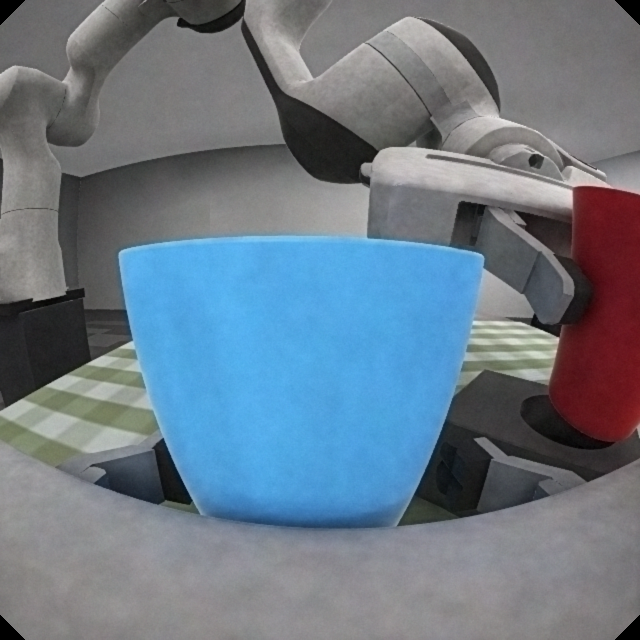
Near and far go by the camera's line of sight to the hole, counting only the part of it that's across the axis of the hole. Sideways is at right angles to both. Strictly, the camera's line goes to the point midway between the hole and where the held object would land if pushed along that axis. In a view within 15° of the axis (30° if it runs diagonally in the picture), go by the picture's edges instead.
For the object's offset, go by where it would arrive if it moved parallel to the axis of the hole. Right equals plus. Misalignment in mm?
8.3 mm
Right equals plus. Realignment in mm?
-8.3 mm
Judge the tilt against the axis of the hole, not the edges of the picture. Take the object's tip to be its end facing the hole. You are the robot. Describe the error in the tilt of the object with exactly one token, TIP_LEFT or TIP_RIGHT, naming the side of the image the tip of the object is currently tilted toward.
TIP_LEFT
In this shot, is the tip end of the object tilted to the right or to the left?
It's tilted to the left.
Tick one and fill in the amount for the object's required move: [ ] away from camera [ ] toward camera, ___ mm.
Away from camera, 6.7 mm
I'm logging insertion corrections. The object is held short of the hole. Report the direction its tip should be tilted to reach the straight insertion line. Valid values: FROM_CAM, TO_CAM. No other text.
TO_CAM
